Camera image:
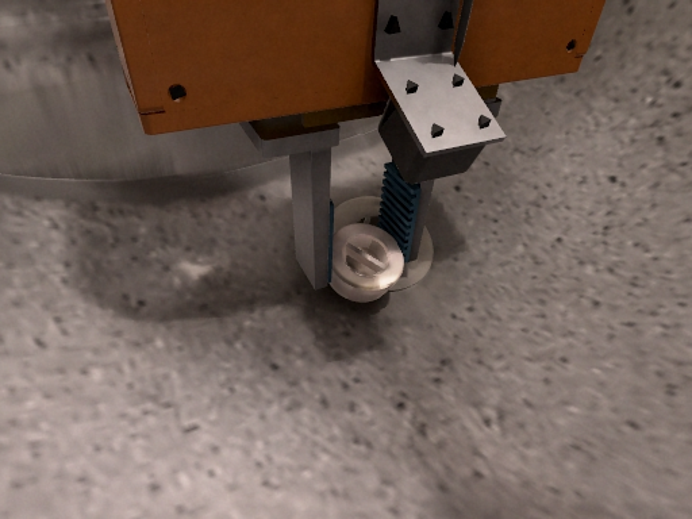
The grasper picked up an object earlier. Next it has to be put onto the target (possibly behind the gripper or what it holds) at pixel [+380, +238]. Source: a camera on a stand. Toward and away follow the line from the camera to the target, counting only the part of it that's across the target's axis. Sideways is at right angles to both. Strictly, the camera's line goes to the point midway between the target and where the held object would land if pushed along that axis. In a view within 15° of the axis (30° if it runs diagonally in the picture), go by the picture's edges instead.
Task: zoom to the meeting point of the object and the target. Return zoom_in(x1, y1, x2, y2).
zoom_in(190, 130, 530, 470)
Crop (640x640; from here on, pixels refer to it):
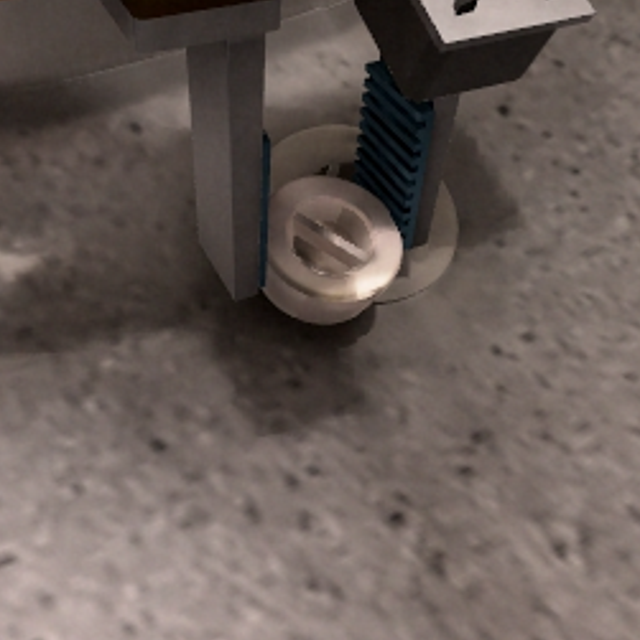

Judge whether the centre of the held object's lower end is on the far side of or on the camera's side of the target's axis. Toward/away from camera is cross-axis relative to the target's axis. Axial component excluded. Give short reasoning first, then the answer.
Bottom at (316, 268), target at (358, 204)
Gap along the axis ≈ 1.4 mm
Pushed straight on, it lands at (315, 271)
Its miss has a component of 79.1 px towards the camera
Scale that way ≈ 3.09 px/mm
Offset = 79.1 / 3.09 = 25.6 mm
So: camera's side

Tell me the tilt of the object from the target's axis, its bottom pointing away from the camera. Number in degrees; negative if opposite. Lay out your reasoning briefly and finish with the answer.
If it were straight, the object would be seen about 33° from end-on
It's seen about 32° from end-on
Its rear end leans 33 - 32 = 1° towards the camera, so its bottom points away from the camera
So: 1
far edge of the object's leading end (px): (338, 221)
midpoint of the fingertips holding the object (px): (314, 240)
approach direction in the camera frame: [-0.20, 0.53, 0.83]
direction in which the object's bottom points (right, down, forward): [-0.20, 0.51, 0.84]
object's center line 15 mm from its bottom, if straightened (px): (330, 237)
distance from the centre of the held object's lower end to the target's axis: 25.8 mm
